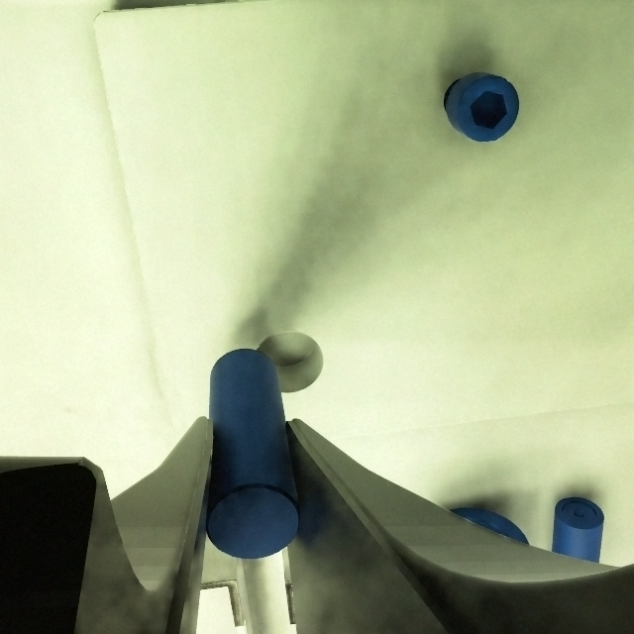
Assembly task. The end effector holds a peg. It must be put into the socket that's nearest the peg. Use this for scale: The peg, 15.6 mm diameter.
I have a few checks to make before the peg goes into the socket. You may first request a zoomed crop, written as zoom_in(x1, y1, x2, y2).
zoom_in(30, 240, 390, 600)
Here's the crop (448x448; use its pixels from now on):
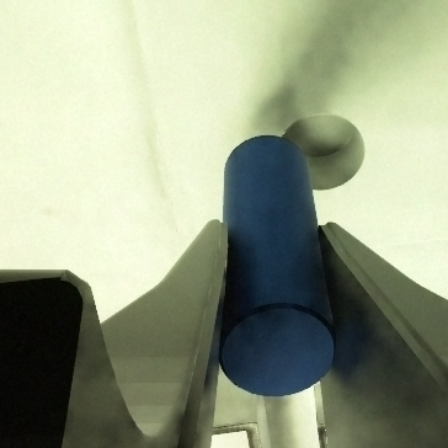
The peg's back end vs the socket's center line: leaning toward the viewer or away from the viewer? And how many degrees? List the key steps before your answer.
If it were straight, the peg would be seen about 30° from end-on
It's seen about 29° from end-on
Its back end leans 30 - 29 = 1° toward the viewer, so its leading end points away from the viewer
=> Toward, 1°
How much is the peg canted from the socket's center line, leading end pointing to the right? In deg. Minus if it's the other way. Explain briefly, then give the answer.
Leading end at [266, 171]
30 mm back along its center line: [272, 267]
If it were straight, that would be at [269, 270]
The difference has a component of 4.2 px to the right
At about 6.6 px/mm, that's 4.2 / 6.6 = 0.6 mm
Its back end leans asin(0.6 / 30) = 1° that way, so its leading end points to the left
=> -1
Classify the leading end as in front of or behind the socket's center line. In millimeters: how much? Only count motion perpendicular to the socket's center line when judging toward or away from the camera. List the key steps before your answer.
Leading end at [266, 171], socket at [321, 152]
Gap along the axis ≈ 10.1 mm
Pushed straight in, it lands at [266, 145]
Its miss has a component of 12.1 px toward the viewer
Scale that way ≈ 4.44 px/mm
Offset = 12.1 / 4.44 = 2.7 mm
=> In front, 2.7 mm
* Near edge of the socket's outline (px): [318, 113]
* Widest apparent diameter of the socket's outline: 87 px
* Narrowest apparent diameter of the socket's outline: 75 px
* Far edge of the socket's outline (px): [324, 190]
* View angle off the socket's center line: 29°
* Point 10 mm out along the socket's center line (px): [325, 178]
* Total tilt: 2°
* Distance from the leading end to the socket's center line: 11.1 mm
